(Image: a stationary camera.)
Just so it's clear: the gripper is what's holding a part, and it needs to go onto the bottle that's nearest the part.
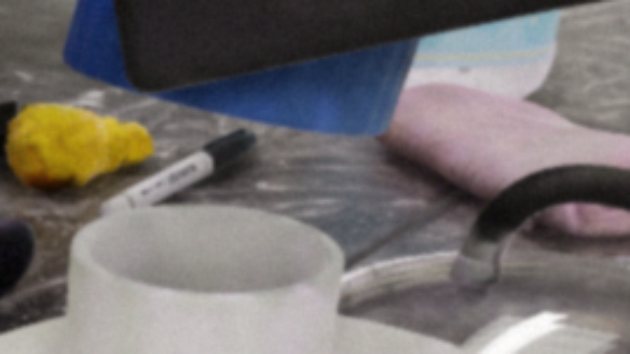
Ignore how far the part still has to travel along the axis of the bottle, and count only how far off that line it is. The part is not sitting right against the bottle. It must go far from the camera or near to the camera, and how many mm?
Far from the camera, by 1.8 mm.
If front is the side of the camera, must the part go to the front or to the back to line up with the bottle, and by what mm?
To the back, 1.8 mm.
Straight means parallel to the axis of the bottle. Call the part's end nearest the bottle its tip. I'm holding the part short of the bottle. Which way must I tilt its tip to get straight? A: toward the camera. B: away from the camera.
B
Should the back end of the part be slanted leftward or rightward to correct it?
It should be slanted leftward.
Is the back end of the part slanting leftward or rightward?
It slants rightward.
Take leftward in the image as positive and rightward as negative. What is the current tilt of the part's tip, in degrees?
11.0°
